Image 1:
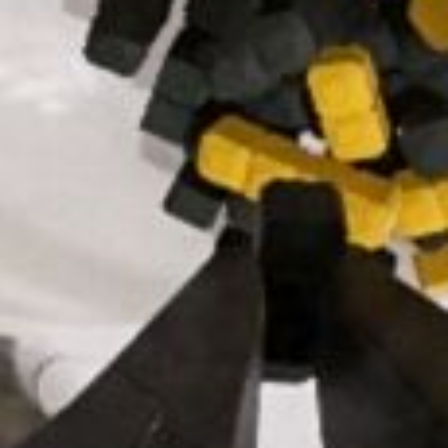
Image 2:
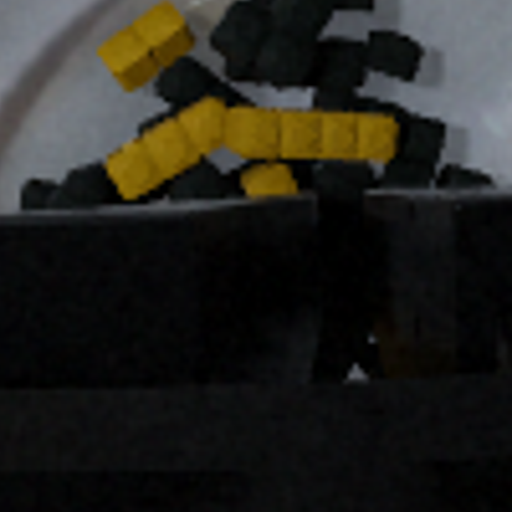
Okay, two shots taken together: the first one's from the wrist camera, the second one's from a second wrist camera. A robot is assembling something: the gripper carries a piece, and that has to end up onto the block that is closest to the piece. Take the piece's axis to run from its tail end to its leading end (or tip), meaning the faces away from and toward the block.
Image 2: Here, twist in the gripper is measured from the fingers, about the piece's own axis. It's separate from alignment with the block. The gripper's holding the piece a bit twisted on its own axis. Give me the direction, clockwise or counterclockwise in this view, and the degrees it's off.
Clockwise, 5°

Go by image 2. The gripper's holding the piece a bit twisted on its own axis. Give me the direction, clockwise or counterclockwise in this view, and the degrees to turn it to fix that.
Counterclockwise, 5°

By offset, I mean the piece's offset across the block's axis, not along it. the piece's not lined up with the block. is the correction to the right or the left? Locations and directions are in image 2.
to the left

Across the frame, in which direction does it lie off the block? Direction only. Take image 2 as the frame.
right

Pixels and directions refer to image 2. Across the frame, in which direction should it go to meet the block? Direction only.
left

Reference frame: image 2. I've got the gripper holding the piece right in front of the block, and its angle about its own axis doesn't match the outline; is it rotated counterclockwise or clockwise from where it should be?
It's rotated 25° clockwise from where it should be.

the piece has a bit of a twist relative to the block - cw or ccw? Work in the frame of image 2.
cw

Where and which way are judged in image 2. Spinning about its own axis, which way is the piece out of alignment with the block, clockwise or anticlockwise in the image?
It's out clockwise.

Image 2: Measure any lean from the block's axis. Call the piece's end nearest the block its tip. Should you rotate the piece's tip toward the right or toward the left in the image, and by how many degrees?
Toward the left, 15°

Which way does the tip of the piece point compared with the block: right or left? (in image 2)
Right

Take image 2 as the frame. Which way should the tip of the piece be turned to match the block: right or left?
Left
